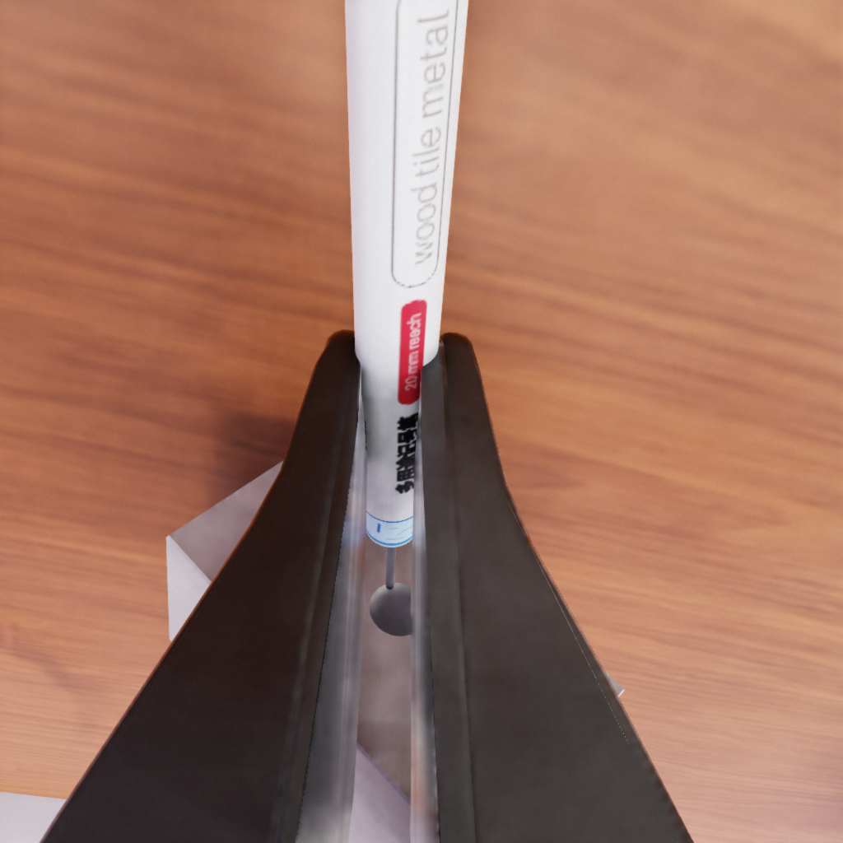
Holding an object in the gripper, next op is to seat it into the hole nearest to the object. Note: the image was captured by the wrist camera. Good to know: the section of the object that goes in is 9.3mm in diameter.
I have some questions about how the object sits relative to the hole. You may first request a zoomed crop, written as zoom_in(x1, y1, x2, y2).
zoom_in(290, 480, 470, 660)
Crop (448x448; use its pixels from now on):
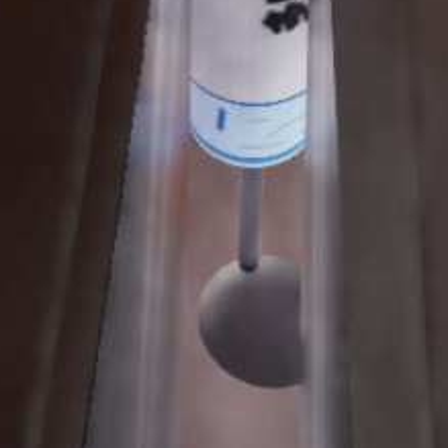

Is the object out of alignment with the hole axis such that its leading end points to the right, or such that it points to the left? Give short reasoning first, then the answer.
Leading end at [248, 267]
30 mm back along its center line: [254, 58]
If it were straight, that would be at [328, 58]
The difference has a component of 68.1 px to the left
At about 15.12 px/mm, that's 68.1 / 15.12 = 4.5 mm
Its tail end leans asin(4.5 / 30) = 9° that way, so its leading end points to the right
Final answer: right

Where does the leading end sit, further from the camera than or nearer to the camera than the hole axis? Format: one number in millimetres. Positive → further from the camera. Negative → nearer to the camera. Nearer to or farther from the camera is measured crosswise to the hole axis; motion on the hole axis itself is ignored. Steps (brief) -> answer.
Leading end at [248, 267], hole at [269, 320]
Gap along the axis ≈ 2.7 mm
Pushed straight in, it lands at [242, 284]
Its miss has a component of 23.7 px further from the camera
Scale that way ≈ 11.59 px/mm
Offset = 23.7 / 11.59 = 2.0 mm
Final answer: 2.0

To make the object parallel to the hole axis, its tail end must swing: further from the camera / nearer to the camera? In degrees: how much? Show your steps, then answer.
Leading end at [248, 267]
30 mm back along its center line: [254, 58]
If it were straight, that would be at [328, 58]
The difference has a component of 24.9 px nearer to the camera
At about 12.52 px/mm, that's 24.9 / 12.52 = 2.0 mm
Its tail end leans asin(2.0 / 30) = 4° that way, so its leading end points further from the camera
Final answer: 4 deg further
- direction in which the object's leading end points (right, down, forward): [-0.04, 0.61, 0.79]
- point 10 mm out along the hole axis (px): [294, 260]
